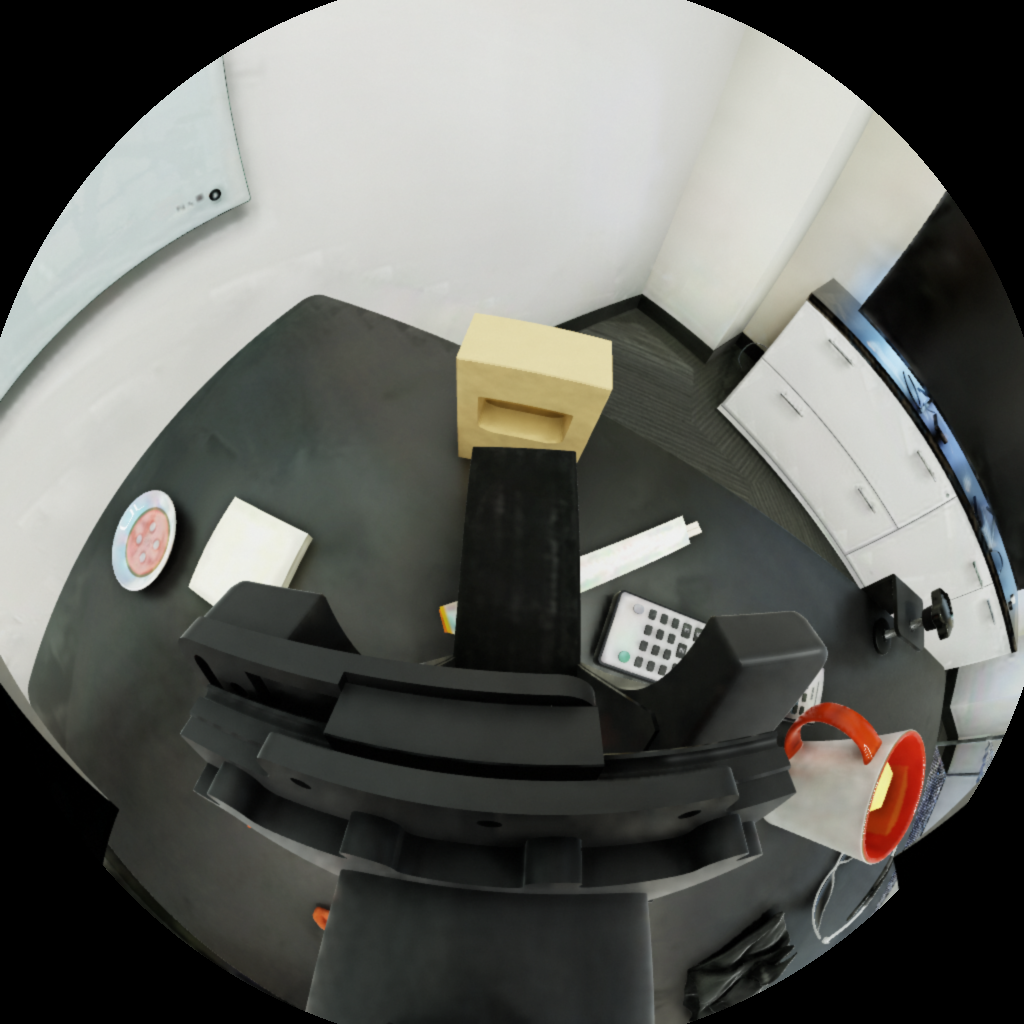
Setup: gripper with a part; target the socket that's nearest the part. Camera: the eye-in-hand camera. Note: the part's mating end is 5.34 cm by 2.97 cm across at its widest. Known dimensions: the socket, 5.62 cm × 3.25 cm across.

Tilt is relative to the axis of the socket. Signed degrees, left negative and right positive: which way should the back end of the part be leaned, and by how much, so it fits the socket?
-7°

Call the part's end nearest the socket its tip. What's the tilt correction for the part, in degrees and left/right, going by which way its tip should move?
7° right

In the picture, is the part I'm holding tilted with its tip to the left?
Yes

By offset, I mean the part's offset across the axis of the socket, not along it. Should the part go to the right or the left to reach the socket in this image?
The left

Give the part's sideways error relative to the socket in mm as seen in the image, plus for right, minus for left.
+5 mm

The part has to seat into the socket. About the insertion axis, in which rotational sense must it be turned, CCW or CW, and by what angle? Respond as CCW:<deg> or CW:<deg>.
CW:7

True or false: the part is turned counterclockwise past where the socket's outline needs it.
True

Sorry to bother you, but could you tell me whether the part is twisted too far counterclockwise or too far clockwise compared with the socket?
Counterclockwise

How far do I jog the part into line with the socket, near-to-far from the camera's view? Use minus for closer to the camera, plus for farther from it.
+8 mm

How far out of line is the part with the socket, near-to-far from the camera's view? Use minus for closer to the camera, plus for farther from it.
-8 mm
